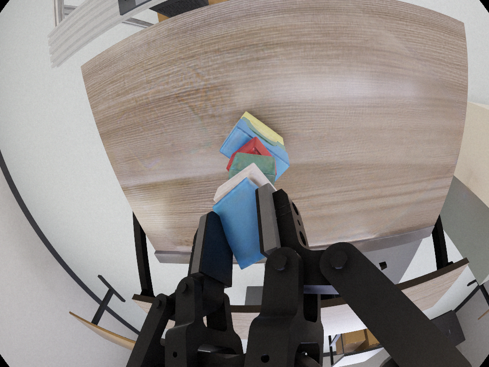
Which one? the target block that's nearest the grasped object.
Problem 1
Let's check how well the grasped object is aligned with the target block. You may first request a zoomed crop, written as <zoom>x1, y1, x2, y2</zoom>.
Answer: <zoom>160, 140, 300, 280</zoom>
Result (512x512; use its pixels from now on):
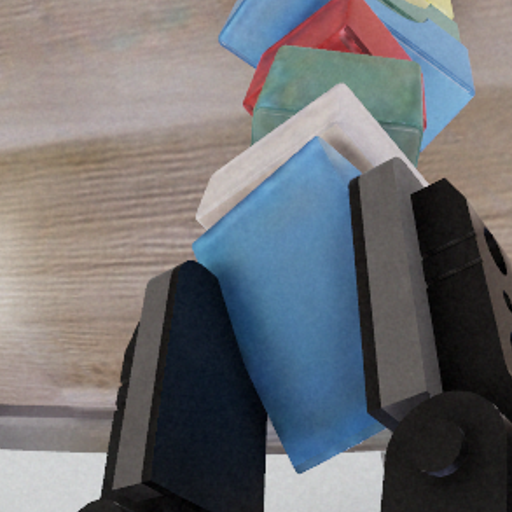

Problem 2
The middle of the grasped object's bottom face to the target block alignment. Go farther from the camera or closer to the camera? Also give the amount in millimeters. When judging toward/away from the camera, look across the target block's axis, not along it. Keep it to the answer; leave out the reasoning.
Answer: Farther, 0.2 mm

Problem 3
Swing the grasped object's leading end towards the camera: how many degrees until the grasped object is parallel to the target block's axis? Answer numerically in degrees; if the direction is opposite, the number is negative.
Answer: 0

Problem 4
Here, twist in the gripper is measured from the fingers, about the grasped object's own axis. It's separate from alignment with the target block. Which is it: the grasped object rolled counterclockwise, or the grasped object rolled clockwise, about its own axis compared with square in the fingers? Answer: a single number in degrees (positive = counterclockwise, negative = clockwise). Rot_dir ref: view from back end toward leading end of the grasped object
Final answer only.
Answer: +13

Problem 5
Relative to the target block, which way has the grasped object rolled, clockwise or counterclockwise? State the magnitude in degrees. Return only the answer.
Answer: Counterclockwise, 6°

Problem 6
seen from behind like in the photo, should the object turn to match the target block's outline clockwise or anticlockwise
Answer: clockwise
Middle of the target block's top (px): x=318, y=235
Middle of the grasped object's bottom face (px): x=318, y=246
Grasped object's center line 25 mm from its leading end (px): x=300, y=361
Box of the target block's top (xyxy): [189, 119, 449, 329]
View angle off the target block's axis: 37°
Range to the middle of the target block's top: 12.1 cm
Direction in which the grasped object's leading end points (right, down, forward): [0.10, -0.51, 0.86]

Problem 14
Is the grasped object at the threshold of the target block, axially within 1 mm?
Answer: No
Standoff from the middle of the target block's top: 3.2 mm
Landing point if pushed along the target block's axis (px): x=320, y=234
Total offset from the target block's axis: 0.3 mm
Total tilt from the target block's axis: 0°
